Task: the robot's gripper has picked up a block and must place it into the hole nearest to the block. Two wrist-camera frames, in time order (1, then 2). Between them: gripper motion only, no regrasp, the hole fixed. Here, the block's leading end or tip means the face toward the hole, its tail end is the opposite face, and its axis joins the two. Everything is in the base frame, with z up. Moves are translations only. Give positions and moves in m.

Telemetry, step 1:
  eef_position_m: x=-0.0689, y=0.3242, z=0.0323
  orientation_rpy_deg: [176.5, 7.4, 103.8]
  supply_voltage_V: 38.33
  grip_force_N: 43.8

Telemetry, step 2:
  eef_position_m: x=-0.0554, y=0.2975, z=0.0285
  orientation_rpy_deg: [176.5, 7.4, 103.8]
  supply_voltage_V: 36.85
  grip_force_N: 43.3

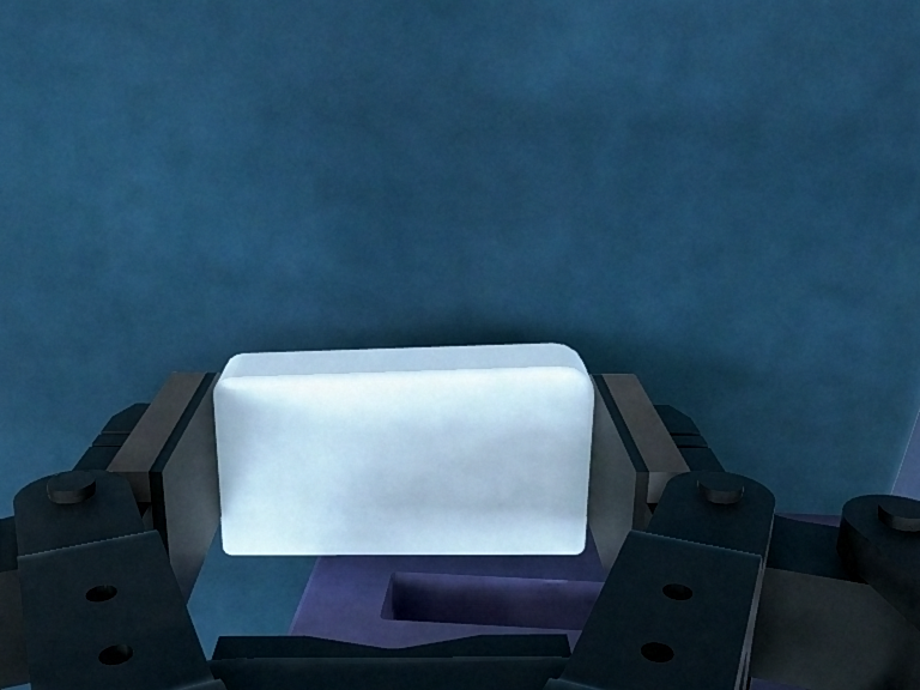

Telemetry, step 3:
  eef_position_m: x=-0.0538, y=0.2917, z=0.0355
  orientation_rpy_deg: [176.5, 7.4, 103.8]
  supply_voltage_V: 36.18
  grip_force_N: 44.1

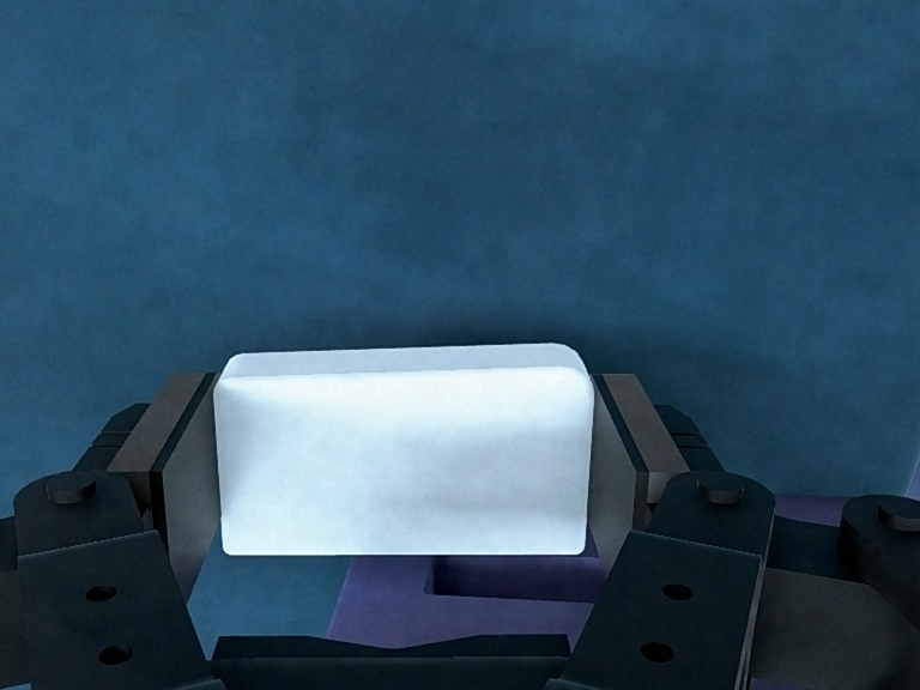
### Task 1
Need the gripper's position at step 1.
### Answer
x=-0.0689, y=0.3242, z=0.0323
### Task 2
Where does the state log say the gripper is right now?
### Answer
x=-0.0538, y=0.2917, z=0.0355
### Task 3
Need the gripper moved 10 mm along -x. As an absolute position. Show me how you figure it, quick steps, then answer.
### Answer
Now at x=-0.0538, y=0.2917, z=0.0355
Move by x=-0.0100, y=0.0000, z=0.0000
x: -0.0538 - 0.0100 = -0.0638
y: 0.2917 + 0.0000 = 0.2917
z: 0.0355 + 0.0000 = 0.0355
So: x=-0.0638, y=0.2917, z=0.0355
